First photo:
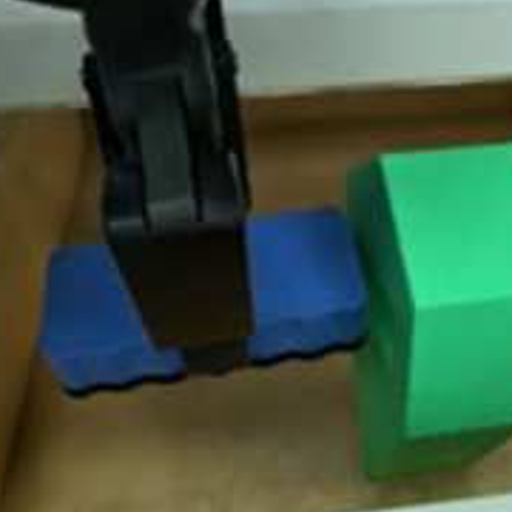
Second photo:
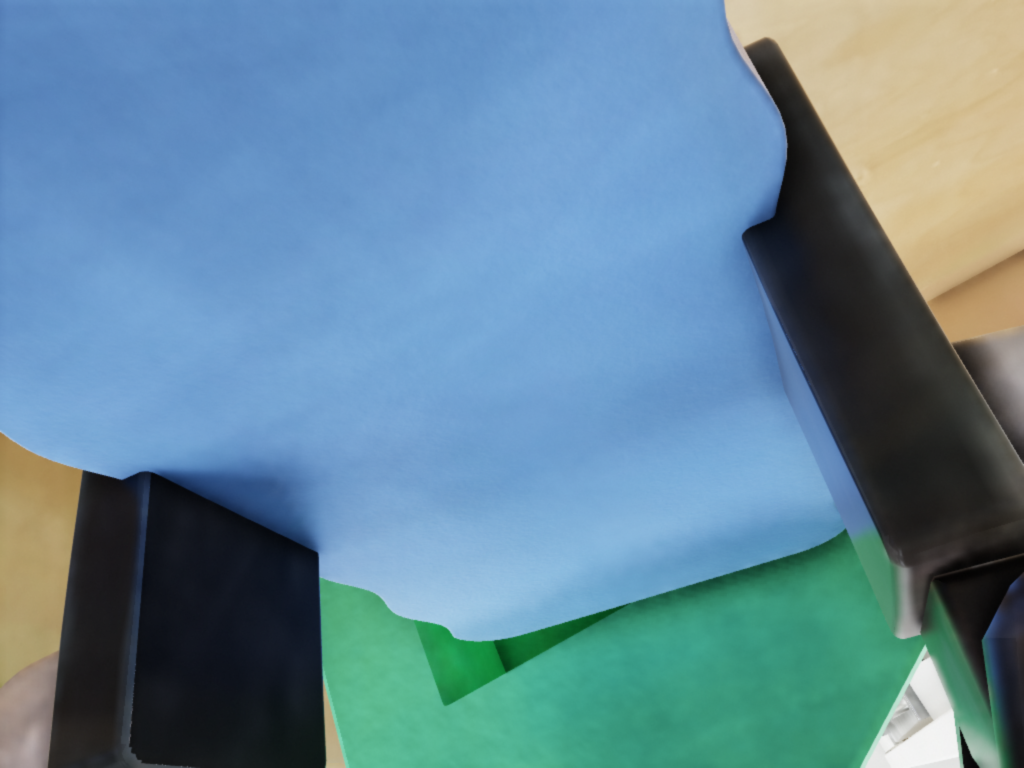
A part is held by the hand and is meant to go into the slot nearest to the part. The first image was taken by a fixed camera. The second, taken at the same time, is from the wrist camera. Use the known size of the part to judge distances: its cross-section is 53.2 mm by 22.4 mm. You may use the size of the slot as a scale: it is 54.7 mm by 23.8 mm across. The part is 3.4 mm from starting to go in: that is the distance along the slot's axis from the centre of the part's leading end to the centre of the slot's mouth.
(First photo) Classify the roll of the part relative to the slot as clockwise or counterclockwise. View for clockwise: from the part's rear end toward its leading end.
clockwise
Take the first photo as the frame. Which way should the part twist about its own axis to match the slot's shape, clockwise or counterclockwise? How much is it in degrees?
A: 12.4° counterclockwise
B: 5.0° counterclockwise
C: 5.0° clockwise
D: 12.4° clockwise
A
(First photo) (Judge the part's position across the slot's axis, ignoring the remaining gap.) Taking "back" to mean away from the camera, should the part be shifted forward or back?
forward
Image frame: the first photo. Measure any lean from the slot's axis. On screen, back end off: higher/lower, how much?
Lower, 2.8°
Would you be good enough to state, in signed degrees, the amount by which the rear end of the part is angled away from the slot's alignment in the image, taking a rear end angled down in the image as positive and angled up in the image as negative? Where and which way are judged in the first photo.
+2.8°
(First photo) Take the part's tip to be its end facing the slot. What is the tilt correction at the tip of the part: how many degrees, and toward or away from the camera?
2.7° away from the camera
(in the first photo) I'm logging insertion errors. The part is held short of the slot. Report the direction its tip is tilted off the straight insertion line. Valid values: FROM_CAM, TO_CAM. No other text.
TO_CAM
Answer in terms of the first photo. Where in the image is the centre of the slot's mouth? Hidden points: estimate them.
(372, 295)
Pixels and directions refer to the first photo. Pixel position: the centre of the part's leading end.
(357, 273)
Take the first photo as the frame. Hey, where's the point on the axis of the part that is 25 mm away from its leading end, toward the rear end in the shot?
(288, 284)
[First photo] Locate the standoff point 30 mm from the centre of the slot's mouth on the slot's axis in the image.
(287, 305)
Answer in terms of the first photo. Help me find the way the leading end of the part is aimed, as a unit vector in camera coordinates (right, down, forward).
[0.98, -0.17, 0.09]
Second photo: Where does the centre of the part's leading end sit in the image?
(634, 520)
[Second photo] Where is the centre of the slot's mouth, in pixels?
(570, 543)
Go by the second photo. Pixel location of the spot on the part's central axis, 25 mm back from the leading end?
(573, 449)
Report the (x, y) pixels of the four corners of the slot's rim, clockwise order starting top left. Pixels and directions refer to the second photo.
(393, 562), (693, 385), (782, 519), (442, 708)
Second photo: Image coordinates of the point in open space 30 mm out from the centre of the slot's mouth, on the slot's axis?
(486, 481)
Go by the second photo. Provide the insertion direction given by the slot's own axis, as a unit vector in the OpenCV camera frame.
[0.39, 0.40, 0.83]
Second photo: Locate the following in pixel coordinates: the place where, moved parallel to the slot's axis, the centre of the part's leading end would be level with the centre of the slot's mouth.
(640, 526)
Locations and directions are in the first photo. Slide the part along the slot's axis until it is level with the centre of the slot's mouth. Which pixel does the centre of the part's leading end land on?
(366, 272)
